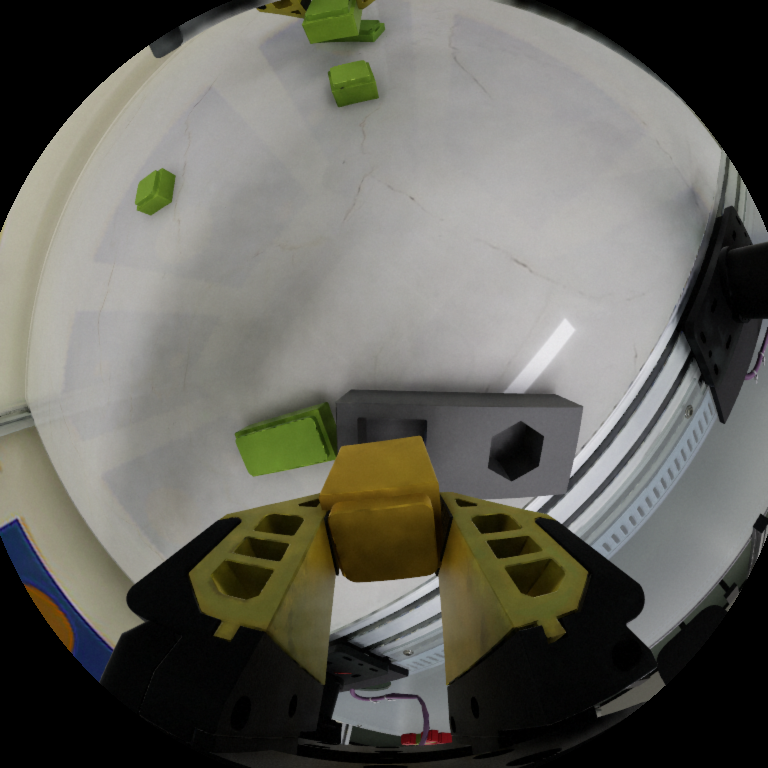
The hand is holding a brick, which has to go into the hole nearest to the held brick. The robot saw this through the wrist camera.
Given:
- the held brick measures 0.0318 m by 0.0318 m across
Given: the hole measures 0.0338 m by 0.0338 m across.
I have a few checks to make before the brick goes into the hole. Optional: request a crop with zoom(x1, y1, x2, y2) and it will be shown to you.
zoom(270, 370, 470, 570)
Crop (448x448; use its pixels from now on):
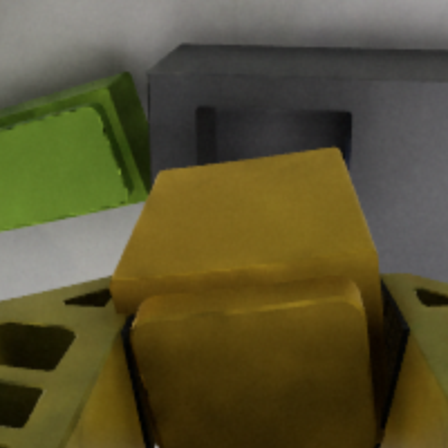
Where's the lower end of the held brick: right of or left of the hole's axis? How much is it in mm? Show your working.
Leading end at [261, 241], hole at [272, 182]
Gap along the axis ≈ 29.2 mm
Pushed straight in, it lands at [274, 180]
Its miss has a component of 1.7 px right
Scale that way ≈ 4.53 px/mm
Offset = 1.7 / 4.53 = 0.4 mm
Final answer: right, 0.4 mm
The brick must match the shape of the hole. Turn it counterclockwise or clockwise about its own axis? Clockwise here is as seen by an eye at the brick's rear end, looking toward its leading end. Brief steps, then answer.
Across its leading end, its midline runs from [174, 251] to [349, 228]
Matched to the hole, that would run from [172, 238] to [350, 240]
So it's rolled about 9° counterclockwise
Final answer: clockwise
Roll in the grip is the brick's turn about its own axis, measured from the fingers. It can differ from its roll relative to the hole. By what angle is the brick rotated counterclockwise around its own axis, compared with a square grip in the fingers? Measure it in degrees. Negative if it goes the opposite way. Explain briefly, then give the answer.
Across its leading end, its midline runs from [174, 251] to [349, 228]
Square in the fingers, that would run from [172, 238] to [350, 241]
So it's rolled about 10° counterclockwise
Final answer: 10
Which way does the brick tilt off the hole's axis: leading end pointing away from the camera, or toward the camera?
away
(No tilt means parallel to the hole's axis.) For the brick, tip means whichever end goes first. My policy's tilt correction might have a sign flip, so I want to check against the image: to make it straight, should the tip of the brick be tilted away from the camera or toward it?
The tip should be tilted toward the camera.
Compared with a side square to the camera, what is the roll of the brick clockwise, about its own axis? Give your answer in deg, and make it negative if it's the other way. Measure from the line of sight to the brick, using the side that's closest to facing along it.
-9
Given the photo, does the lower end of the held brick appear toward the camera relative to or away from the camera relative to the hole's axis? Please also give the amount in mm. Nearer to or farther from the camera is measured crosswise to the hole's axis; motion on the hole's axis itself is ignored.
toward, 0.6 mm
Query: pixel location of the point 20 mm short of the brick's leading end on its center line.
[260, 299]
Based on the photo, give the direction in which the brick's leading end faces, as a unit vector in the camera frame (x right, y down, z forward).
[0.01, -0.13, 0.99]
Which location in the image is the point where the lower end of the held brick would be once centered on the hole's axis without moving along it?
[258, 243]
